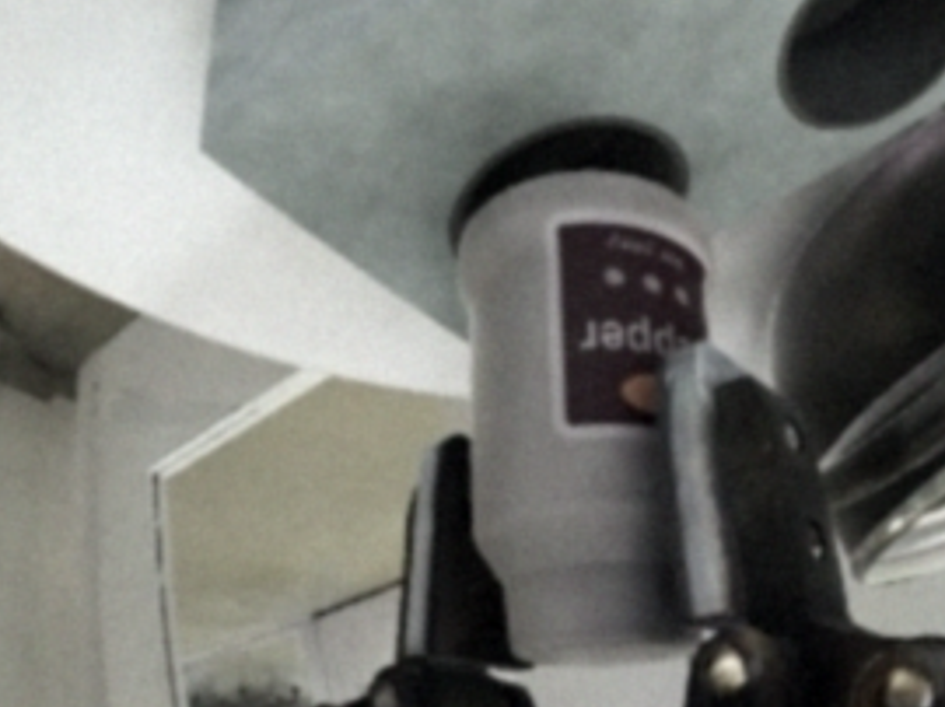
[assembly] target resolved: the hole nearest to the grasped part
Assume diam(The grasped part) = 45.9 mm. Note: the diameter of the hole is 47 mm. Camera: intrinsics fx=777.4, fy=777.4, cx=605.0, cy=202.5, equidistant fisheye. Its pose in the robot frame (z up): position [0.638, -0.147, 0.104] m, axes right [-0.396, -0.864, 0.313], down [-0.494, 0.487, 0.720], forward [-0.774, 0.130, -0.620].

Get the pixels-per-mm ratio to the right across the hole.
5.0

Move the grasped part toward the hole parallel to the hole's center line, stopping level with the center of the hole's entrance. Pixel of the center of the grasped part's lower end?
(561, 192)

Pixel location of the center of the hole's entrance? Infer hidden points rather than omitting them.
(572, 213)

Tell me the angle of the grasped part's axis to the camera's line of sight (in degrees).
53°

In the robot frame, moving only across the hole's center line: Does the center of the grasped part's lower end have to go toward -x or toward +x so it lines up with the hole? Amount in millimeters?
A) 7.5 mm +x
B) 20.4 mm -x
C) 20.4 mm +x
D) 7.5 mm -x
D

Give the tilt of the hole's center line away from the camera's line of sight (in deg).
51°

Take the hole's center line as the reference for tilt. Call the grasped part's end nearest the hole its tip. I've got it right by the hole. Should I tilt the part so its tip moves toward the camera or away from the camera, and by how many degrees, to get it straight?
Tip toward the camera, 4°

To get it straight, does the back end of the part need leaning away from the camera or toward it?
Away from the camera

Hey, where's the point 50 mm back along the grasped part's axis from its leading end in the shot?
(594, 523)

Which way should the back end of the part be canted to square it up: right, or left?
It should be canted right.

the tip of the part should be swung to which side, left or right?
left

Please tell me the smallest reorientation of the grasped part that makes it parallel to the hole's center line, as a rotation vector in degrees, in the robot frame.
[14, -7, 0]

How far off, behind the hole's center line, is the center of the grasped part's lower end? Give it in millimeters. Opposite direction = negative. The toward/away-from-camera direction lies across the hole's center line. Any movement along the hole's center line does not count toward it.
-7.5

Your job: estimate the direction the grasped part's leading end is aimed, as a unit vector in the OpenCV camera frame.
[-0.04, -0.75, 0.66]

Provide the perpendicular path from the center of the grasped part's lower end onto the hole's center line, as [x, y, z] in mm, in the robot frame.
[-7.5, 1.1, 0.0]

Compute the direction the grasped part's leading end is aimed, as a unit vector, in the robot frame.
[-0.12, -0.25, -0.96]
